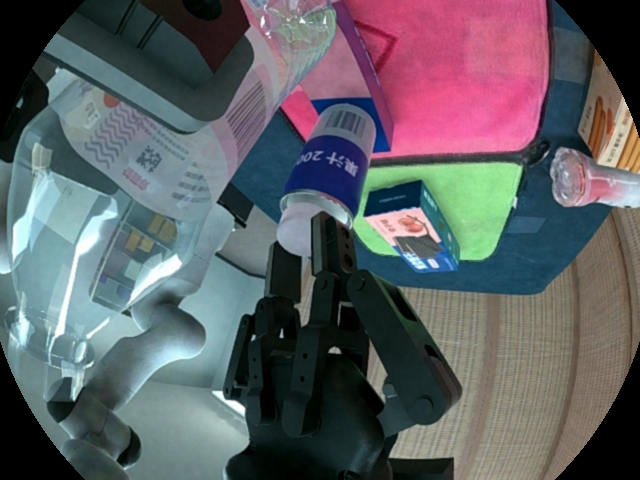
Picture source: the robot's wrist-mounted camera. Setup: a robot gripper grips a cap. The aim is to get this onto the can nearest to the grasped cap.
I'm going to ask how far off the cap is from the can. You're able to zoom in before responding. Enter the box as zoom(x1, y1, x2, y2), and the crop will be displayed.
zoom(250, 140, 380, 270)
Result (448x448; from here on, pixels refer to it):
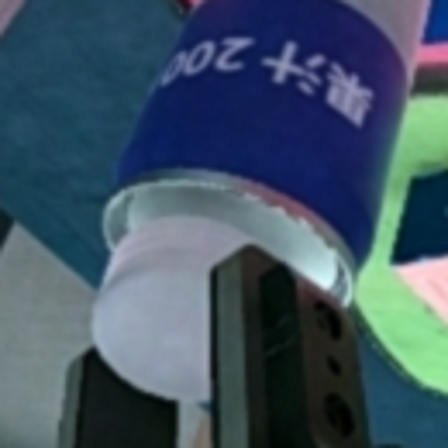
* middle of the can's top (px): (228, 252)
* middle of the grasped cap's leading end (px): (194, 286)
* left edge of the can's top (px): (124, 216)
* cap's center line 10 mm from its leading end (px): (185, 323)
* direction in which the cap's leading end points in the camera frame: [0.11, -0.70, 0.70]
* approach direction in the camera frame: [0.28, -0.88, 0.39]
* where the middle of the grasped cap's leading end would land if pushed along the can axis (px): (212, 237)

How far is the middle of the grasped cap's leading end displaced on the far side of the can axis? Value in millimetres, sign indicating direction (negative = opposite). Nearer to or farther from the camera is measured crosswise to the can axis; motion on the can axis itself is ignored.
-3.5

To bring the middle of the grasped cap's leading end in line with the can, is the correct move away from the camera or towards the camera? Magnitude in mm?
away, 3.5 mm

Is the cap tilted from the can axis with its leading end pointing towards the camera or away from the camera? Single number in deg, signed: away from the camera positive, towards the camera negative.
22

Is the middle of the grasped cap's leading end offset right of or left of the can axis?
left

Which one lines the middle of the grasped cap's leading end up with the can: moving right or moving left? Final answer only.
right
